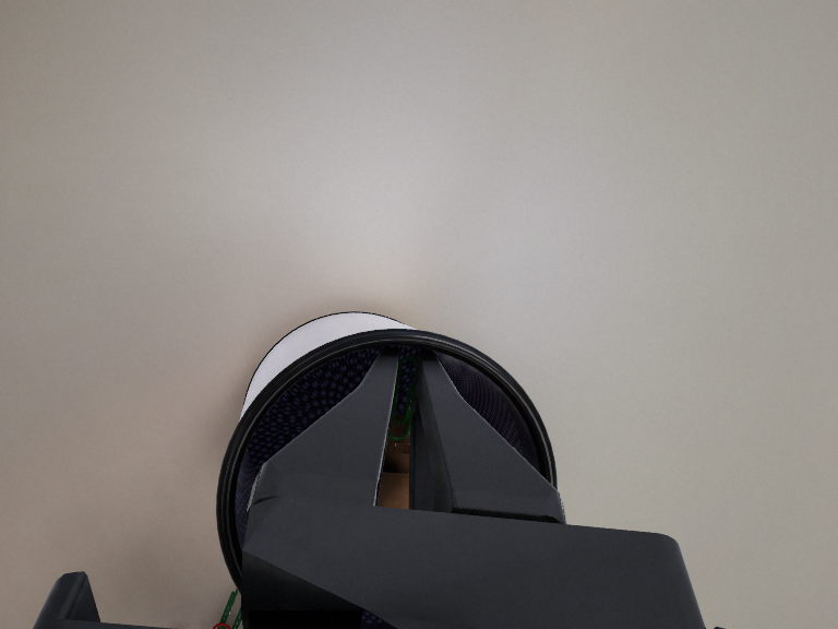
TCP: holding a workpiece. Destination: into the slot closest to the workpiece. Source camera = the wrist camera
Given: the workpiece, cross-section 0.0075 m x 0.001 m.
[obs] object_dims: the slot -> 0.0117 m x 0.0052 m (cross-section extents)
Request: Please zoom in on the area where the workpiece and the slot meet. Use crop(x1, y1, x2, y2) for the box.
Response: crop(300, 320, 460, 480)
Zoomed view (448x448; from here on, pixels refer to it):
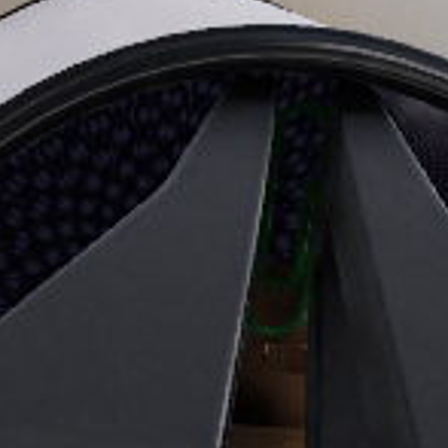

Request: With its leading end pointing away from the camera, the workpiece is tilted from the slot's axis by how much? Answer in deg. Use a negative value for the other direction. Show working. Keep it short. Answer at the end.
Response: If it were straight, the workpiece would be seen about 56° from end-on
It's seen about 56° from end-on
Its back end leans 56 - 56 = 0°
Answer: 0

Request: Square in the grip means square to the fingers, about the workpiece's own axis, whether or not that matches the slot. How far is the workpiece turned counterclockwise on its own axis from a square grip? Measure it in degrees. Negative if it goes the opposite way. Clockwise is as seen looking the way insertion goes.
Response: 6

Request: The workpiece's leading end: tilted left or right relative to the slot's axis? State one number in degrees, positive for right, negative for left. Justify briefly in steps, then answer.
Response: Leading end at (269, 336)
20 mm back along its center line: (291, 166)
If it were straight, that would be at (287, 165)
The difference has a component of 4.5 px right
At about 10.14 px/mm, that's 4.5 / 10.14 = 0.4 mm
Its back end leans asin(0.4 / 20) = 1° that way, so its leading end points left
Answer: -1
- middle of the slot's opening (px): (319, 360)
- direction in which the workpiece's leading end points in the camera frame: [-0.12, 0.91, 0.40]
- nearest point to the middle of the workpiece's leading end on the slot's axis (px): (321, 341)
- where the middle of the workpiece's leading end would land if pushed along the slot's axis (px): (267, 355)
